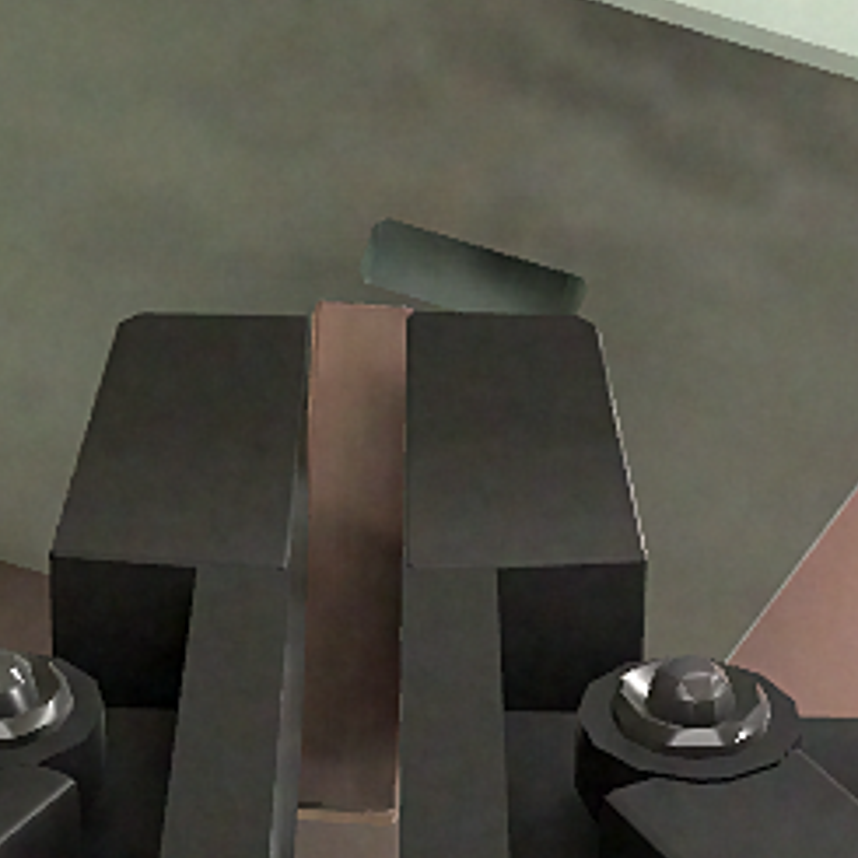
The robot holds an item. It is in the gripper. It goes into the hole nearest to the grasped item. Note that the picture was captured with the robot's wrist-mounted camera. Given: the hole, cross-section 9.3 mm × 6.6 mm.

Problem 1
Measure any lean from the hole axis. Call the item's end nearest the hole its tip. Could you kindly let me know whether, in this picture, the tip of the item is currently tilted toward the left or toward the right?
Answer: The tip is tilted toward the left.

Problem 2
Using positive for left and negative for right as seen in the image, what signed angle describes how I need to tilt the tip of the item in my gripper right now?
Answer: -12°

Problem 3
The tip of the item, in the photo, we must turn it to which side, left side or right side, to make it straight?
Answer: right

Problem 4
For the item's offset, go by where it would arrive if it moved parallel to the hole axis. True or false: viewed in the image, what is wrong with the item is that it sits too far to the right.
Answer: False

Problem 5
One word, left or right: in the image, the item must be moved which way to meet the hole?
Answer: right

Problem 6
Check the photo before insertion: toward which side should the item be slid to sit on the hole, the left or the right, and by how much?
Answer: The right, 4.0 mm

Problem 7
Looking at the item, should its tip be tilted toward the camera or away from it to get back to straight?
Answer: toward
